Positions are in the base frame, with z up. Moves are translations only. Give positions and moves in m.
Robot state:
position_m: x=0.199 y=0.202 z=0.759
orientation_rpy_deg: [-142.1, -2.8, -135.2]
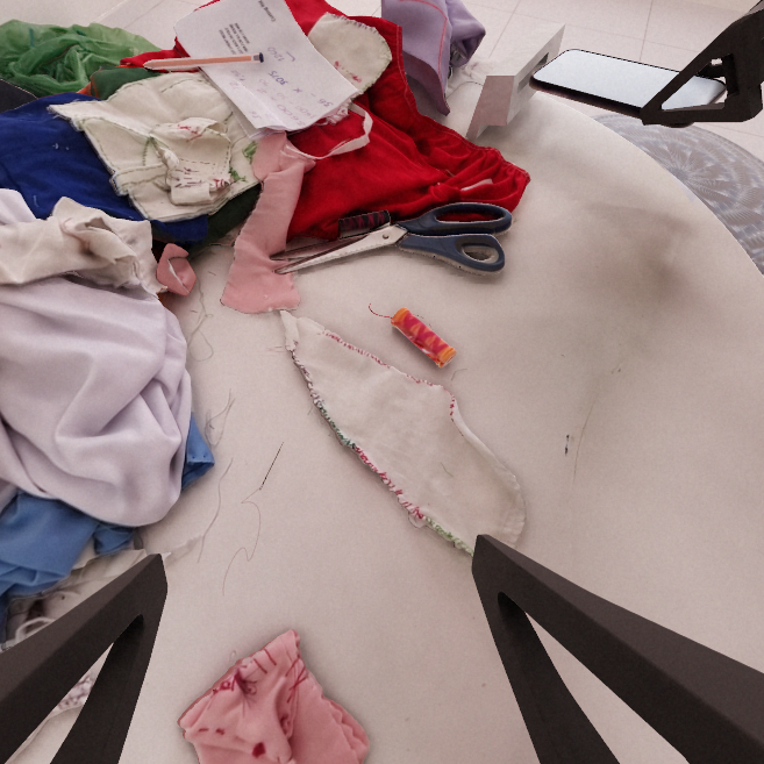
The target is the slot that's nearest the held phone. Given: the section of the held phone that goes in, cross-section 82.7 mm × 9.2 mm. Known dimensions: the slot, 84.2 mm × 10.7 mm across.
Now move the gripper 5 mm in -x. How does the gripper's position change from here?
x=-0.005 y=0.000 z=0.000
